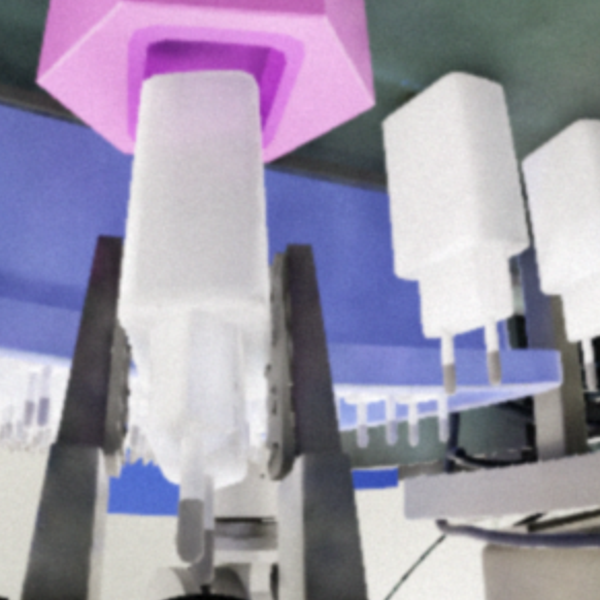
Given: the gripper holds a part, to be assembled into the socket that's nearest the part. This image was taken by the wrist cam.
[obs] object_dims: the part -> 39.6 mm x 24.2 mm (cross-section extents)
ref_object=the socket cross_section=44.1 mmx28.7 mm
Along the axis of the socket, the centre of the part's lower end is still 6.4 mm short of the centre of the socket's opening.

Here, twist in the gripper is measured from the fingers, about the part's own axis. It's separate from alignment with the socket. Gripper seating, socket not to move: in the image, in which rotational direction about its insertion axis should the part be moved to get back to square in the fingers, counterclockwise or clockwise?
Clockwise
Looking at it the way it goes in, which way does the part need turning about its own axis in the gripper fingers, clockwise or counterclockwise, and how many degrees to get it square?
8° clockwise
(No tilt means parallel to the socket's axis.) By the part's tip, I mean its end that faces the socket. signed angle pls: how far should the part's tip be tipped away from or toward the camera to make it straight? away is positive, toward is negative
-18°
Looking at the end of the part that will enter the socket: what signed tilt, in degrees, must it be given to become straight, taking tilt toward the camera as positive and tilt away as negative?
18°
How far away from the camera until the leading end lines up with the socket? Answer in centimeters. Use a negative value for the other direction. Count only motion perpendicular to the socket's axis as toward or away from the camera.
-0.6
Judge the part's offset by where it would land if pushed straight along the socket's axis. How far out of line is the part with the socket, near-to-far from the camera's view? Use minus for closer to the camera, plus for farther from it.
+6 mm
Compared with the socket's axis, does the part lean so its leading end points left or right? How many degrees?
1 deg left
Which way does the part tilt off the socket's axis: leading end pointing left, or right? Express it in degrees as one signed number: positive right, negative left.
-1
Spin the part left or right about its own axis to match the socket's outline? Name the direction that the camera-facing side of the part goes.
right
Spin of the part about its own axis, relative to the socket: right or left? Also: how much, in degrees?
11 deg left
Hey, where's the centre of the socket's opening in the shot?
(208,97)
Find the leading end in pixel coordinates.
(205,135)
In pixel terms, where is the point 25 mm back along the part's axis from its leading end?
(203,226)
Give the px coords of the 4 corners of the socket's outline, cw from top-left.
(144,36), (292,47), (258,144), (140,137)
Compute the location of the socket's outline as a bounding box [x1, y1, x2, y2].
[140, 36, 292, 144]
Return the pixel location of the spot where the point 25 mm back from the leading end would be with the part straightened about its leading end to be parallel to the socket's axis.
(201,243)
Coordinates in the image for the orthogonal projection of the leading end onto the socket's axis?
(207,123)
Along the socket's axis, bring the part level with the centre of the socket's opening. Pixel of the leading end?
(206,109)
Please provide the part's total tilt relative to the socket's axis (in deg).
18
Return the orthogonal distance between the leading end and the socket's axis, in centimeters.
0.6
